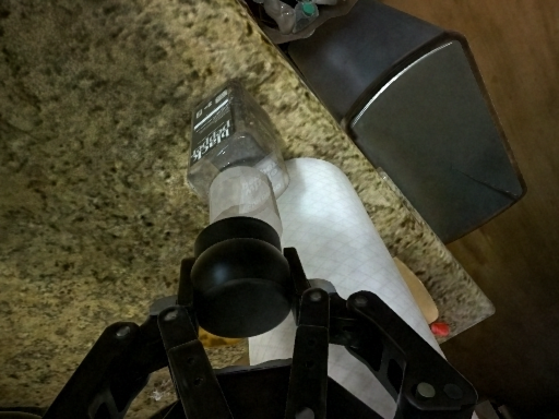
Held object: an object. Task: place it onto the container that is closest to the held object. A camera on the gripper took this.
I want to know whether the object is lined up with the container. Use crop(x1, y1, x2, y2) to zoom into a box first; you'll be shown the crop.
crop(140, 170, 300, 330)
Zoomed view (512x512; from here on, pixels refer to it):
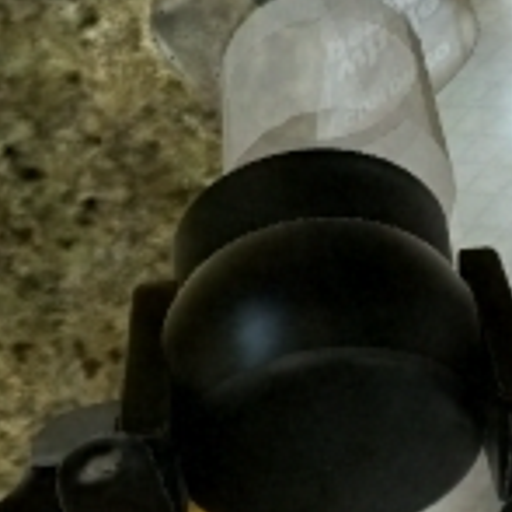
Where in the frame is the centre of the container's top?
[340, 203]
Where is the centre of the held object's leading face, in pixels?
[312, 250]
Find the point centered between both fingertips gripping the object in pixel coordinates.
[317, 300]
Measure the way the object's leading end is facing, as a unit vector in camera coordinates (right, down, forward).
[-0.16, -0.65, 0.75]
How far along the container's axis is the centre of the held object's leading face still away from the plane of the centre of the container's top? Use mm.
9 mm
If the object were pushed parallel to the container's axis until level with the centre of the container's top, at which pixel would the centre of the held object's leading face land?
[309, 215]
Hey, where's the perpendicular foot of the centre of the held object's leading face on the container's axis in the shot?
[345, 237]
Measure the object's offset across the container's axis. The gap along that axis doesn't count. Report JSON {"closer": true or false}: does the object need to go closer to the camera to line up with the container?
{"closer": true}
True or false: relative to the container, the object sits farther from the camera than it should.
True
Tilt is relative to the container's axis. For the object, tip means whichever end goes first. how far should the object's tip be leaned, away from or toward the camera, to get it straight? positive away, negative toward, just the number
+5°
